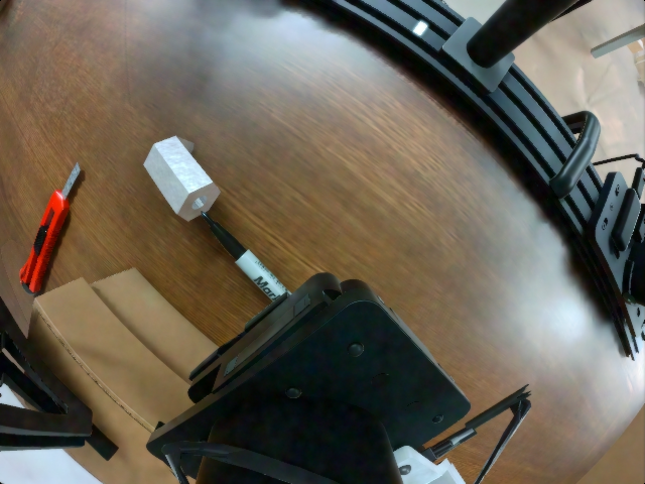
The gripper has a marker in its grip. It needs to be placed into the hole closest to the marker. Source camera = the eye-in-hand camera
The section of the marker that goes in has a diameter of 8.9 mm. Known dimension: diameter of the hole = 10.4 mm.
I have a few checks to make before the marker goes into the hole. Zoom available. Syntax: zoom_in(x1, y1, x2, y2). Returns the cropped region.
zoom_in(150, 170, 260, 280)
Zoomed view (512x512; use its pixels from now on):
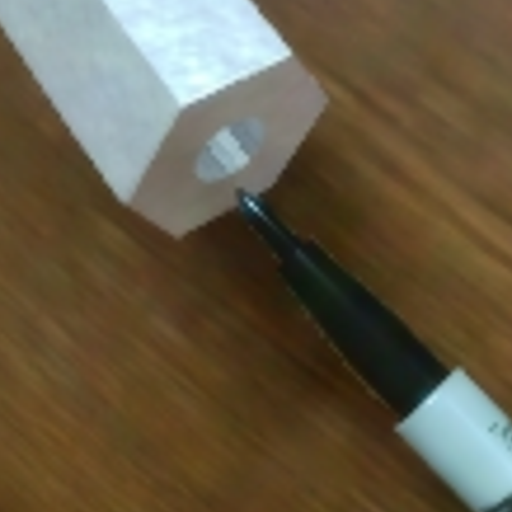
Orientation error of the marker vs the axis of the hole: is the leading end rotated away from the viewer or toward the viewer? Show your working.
If it were straight, the marker would be seen about 62° from end-on
It's seen about 80° from end-on
Its rear end leans 80 - 62 = 18° away from the viewer, so its leading end points toward the viewer
=> toward
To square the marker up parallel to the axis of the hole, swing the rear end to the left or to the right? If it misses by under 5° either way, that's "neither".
neither
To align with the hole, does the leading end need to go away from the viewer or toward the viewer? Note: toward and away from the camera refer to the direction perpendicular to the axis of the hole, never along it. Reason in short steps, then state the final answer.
Leading end at (237, 190), hole at (230, 150)
Gap along the axis ≈ 3.5 mm
Pushed straight in, it lands at (222, 170)
Its miss has a component of 10.9 px away from the viewer
Scale that way ≈ 3.84 px/mm
Offset = 10.9 / 3.84 = 2.8 mm
=> toward
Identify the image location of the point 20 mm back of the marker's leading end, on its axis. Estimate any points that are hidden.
(343, 308)
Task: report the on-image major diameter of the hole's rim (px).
85
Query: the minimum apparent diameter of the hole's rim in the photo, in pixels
41
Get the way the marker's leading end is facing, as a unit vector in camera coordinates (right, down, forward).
[-0.66, -0.73, -0.19]
